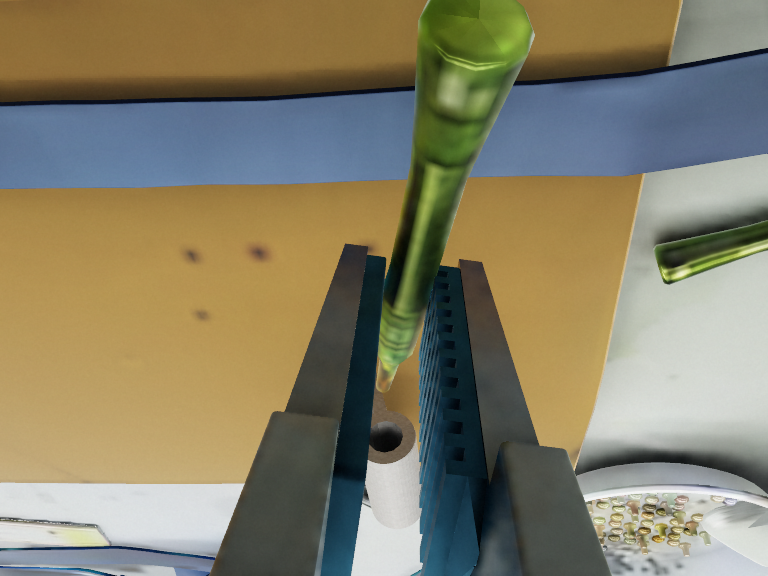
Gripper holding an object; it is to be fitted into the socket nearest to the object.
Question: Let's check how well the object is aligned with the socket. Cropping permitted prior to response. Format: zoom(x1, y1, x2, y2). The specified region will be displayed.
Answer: zoom(240, 266, 550, 576)
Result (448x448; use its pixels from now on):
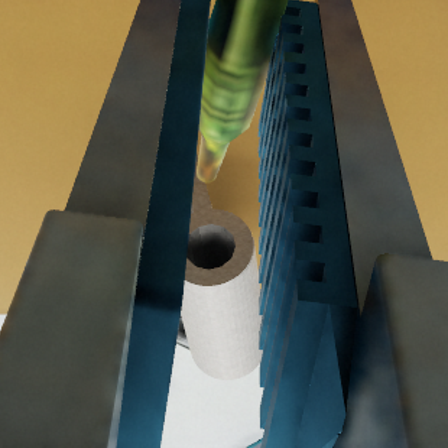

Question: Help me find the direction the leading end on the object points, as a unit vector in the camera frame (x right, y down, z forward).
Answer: [-0.08, 0.45, 0.89]

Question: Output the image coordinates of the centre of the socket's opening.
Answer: (209, 246)

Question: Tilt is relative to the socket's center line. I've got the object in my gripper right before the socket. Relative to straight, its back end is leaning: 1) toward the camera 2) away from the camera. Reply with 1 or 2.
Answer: 1

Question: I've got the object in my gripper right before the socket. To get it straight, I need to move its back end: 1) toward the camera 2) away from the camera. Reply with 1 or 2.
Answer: 2

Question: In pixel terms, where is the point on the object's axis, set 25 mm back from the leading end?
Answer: (223, 110)

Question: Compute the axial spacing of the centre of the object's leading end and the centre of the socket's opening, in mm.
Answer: 29.5

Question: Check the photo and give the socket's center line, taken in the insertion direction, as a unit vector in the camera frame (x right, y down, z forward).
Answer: [0.10, 0.67, 0.73]

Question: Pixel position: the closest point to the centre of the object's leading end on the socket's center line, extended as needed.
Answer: (191, 147)

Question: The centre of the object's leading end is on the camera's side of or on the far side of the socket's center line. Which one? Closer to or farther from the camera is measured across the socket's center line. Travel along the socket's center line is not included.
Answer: Camera's side

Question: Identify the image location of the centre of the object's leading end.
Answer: (206, 172)

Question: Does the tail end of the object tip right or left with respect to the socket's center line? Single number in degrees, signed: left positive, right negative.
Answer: -8

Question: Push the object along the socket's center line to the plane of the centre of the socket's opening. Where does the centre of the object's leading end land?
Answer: (224, 270)
